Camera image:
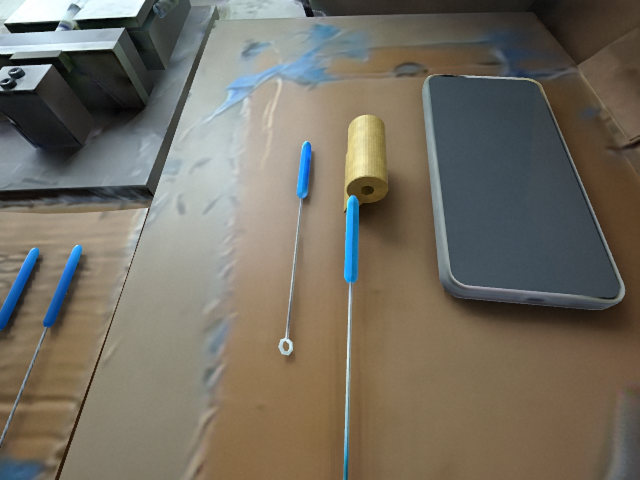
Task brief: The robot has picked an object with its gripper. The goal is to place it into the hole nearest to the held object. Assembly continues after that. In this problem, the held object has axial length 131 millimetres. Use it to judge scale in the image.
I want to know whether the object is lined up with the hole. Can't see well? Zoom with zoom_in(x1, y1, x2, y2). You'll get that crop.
zoom_in(290, 170, 390, 270)
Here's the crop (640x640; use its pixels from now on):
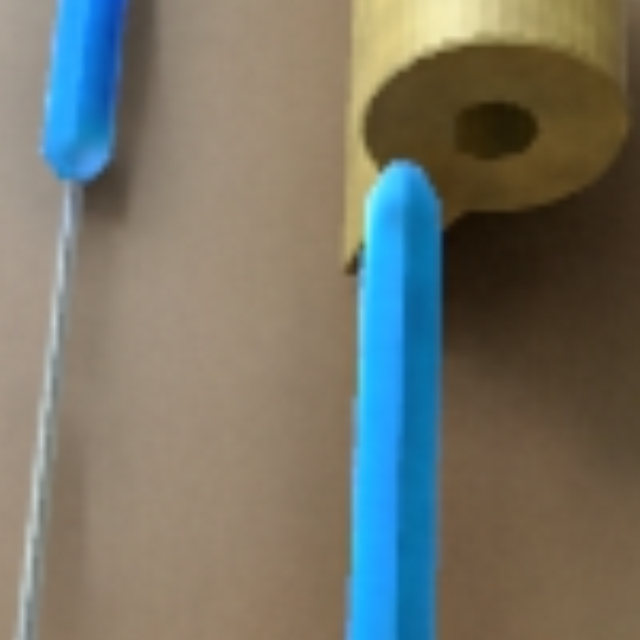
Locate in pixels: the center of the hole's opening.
(493, 131)
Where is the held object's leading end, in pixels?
(404, 172)
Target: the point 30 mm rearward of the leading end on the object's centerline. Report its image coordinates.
(394, 518)
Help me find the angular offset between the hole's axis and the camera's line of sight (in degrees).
50 deg
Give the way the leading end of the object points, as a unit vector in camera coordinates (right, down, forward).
[0.07, -0.88, 0.47]
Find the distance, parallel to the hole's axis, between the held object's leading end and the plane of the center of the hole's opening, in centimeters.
0.4 cm
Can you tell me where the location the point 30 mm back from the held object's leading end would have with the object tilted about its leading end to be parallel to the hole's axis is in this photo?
(397, 507)
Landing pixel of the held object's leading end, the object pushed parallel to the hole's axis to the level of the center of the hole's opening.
(404, 128)
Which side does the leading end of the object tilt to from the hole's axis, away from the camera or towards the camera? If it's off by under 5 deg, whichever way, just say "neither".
neither
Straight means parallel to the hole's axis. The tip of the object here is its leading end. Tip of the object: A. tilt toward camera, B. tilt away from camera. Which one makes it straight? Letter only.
B
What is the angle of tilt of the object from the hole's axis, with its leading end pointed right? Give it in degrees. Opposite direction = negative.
0
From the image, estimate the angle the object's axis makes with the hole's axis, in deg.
3 deg
